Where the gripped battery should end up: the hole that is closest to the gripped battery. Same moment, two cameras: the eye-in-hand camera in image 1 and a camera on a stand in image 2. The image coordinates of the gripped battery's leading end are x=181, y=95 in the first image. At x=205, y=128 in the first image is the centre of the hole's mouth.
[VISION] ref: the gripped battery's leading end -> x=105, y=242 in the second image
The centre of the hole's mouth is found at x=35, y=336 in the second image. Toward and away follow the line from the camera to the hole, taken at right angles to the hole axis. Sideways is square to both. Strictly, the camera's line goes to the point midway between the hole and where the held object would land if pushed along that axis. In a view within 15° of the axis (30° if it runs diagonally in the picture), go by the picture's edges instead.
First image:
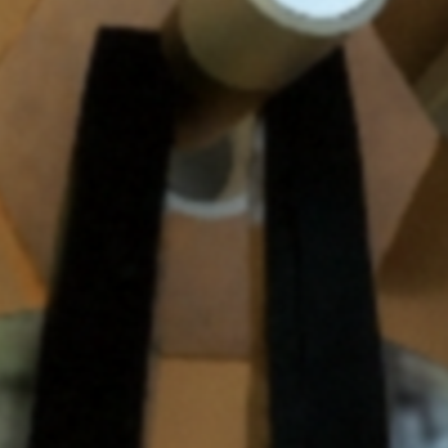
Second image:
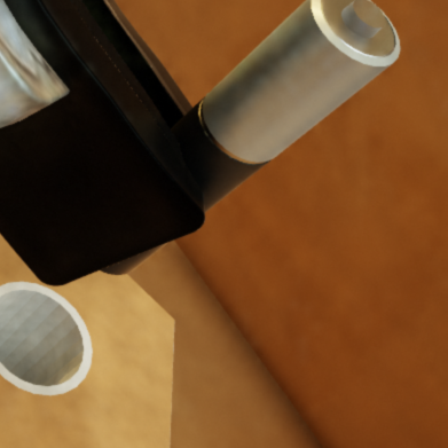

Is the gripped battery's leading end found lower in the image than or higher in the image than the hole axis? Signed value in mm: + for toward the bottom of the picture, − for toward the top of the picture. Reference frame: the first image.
-0.7
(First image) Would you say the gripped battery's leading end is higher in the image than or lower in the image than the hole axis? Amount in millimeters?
0.7 mm higher
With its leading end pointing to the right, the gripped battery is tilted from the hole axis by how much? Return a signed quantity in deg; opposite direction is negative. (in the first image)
-1
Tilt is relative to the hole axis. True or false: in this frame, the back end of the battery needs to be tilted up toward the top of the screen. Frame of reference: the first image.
False
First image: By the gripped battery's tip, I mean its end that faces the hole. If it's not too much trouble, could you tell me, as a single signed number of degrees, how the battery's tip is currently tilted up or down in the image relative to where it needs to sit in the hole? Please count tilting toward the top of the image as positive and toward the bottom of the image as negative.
-3°
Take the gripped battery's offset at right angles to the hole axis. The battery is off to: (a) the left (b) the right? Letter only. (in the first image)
a
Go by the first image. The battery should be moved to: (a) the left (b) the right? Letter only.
b
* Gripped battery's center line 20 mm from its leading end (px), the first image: x=230, y=43
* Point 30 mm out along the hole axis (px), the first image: x=272, y=82
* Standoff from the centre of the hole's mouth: 17.7 mm
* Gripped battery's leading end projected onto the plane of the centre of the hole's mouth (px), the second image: x=43, y=306
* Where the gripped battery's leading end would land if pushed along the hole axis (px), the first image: x=153, y=121
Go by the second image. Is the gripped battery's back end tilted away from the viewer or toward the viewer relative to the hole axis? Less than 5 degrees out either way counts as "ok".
ok
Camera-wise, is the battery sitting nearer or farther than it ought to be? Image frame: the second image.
farther
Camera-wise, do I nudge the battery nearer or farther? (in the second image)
nearer
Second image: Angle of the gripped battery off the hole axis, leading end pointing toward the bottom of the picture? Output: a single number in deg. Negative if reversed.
-3
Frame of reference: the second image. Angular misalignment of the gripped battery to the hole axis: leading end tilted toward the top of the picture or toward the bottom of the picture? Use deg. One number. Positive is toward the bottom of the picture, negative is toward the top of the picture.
-3
